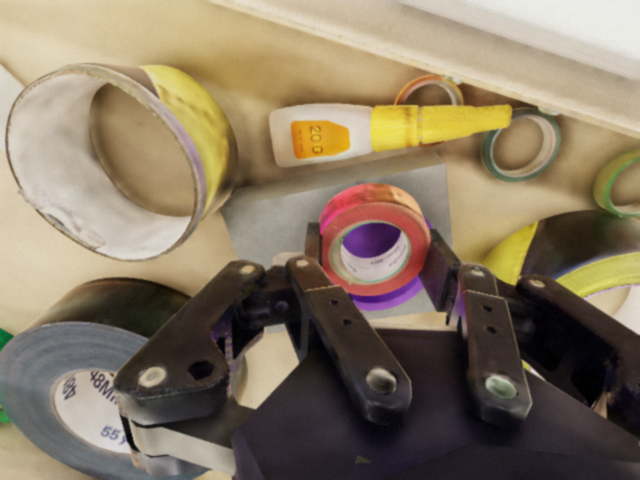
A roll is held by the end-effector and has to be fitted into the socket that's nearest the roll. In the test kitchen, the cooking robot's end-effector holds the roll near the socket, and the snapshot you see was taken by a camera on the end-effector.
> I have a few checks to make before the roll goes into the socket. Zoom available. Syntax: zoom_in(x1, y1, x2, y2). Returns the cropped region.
zoom_in(230, 40, 550, 360)
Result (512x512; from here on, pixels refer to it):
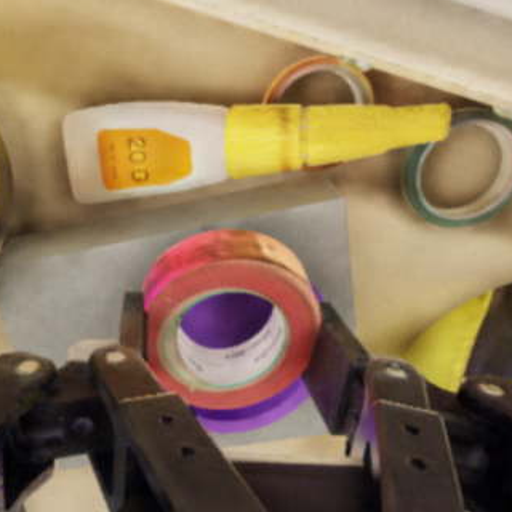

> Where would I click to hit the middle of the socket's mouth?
[228, 349]

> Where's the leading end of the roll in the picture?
[222, 306]

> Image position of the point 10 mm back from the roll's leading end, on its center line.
[226, 326]

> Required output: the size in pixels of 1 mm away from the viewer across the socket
2.7

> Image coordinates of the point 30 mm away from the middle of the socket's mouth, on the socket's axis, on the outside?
[235, 403]

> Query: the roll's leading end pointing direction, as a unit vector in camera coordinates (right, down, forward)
[0.00, -0.58, 0.81]

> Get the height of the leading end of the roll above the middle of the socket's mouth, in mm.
5.3

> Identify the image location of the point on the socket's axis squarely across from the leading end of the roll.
[230, 358]

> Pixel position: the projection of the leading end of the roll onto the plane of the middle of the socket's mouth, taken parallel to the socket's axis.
[222, 299]

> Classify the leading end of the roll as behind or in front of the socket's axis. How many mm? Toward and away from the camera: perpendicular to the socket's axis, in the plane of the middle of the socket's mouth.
18.0 mm in front

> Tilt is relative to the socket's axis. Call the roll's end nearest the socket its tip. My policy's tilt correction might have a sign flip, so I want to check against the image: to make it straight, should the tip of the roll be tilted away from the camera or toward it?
The tip should be tilted away from the camera.

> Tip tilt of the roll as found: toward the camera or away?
As found, the tip is tilted 9° toward the camera.

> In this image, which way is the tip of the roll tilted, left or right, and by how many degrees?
Left, 2 degrees
